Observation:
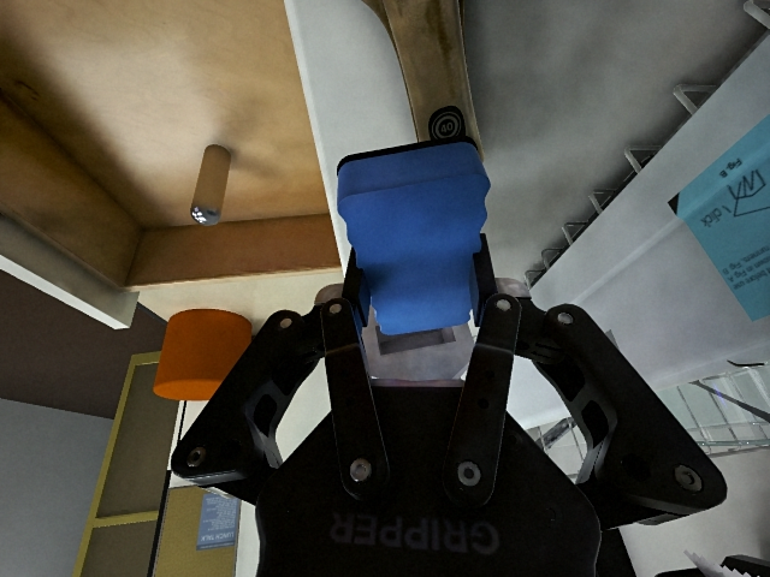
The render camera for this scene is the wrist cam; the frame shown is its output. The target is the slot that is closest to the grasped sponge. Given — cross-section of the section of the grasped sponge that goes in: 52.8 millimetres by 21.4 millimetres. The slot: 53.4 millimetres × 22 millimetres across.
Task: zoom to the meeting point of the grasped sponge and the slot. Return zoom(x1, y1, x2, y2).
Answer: zoom(260, 110, 570, 420)
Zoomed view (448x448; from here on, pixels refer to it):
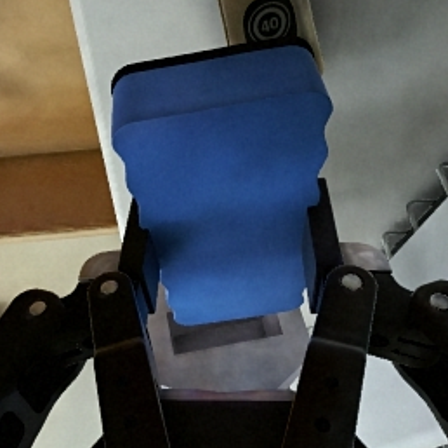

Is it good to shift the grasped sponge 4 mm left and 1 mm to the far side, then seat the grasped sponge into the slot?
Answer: Not yet. Tilt the grasped sponge's rear end 8° right and 3° to the near side, pivoting on its leading end. Turn it 5° counterclockwise, as seen from its rear end. Then make that move, and slide it straight in.

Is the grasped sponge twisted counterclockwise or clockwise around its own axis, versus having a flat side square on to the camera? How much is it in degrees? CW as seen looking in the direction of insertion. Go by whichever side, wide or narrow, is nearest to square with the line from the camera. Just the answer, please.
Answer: 4° counterclockwise
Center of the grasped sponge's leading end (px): (236, 296)
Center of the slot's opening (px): (223, 323)
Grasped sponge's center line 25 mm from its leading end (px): (233, 264)
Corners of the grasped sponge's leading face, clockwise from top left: (180, 282), (285, 266), (297, 310), (184, 327)
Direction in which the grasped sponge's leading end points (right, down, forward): [0.15, 0.55, 0.82]
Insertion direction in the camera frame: [0.02, 0.48, 0.88]
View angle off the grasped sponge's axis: 29°
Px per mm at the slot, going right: 2.1
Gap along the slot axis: 35 mm
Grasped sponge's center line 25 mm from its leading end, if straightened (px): (241, 268)
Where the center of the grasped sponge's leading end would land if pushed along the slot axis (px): (230, 326)
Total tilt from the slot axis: 8°
